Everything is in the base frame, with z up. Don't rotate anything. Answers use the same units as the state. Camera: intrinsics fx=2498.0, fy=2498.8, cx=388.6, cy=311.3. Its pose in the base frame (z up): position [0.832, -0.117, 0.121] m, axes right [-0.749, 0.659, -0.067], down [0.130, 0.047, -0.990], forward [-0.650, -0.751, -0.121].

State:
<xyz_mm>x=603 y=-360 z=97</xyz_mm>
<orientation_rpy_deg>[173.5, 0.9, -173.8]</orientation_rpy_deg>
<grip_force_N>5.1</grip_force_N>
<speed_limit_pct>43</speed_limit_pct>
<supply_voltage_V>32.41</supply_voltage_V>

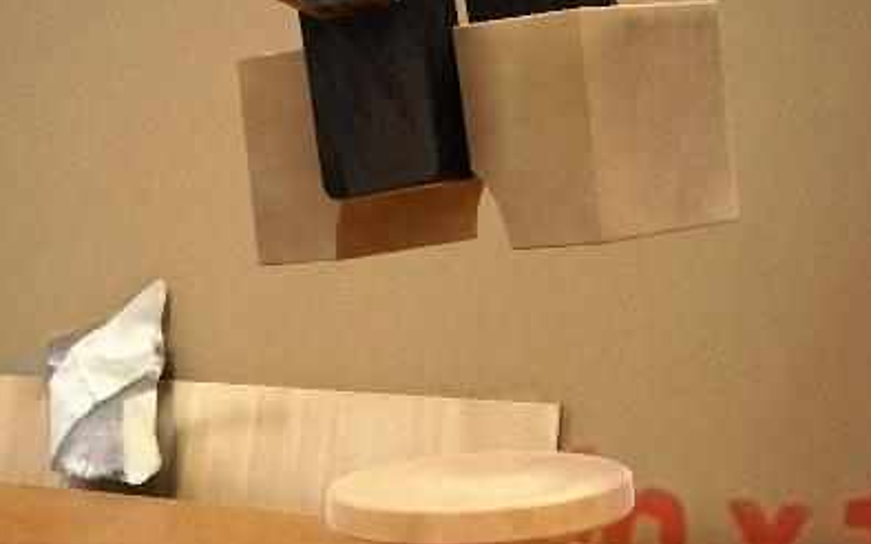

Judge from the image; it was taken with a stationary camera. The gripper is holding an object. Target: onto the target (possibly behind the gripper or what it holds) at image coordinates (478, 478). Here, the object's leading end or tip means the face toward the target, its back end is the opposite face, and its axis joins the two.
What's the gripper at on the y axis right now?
-360
